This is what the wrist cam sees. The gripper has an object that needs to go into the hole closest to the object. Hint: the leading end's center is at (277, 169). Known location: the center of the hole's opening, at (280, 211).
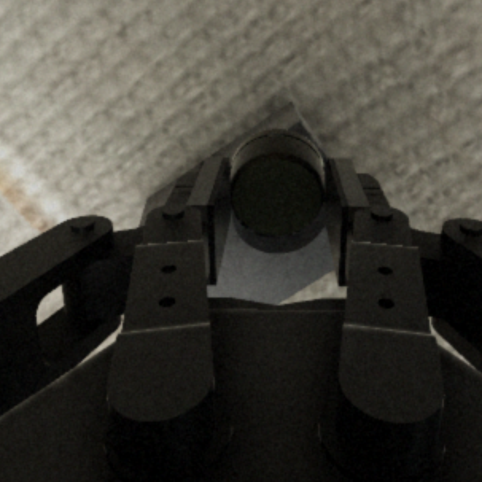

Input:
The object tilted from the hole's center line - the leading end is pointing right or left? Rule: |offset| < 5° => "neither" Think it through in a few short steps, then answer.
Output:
Leading end at (277, 169)
10 mm back along its center line: (277, 184)
If it were straight, that would be at (280, 182)
The difference has a component of 4.1 px left
At about 3.07 px/mm, that's 4.1 / 3.07 = 1.3 mm
Its tail end leans asin(1.3 / 10) = 7° that way, so its leading end points right
So: right
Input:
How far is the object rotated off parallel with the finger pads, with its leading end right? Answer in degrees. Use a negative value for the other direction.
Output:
0
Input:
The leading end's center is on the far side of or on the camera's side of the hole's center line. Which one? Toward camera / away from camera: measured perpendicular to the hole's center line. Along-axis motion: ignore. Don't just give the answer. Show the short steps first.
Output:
Leading end at (277, 169), hole at (280, 211)
Gap along the axis ≈ 5.3 mm
Pushed straight in, it lands at (276, 163)
Its miss has a component of 47.5 px towards the camera
Scale that way ≈ 2.5 px/mm
Offset = 47.5 / 2.5 = 19.0 mm
So: camera's side
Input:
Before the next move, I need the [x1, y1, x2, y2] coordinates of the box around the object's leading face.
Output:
[231, 128, 323, 208]
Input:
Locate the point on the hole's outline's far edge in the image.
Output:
(290, 252)
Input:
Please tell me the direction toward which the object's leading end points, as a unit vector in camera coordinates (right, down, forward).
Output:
[0.01, -0.43, 0.90]
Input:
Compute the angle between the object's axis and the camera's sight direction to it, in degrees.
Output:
29°
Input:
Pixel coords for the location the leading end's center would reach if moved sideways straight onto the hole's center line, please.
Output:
(282, 218)
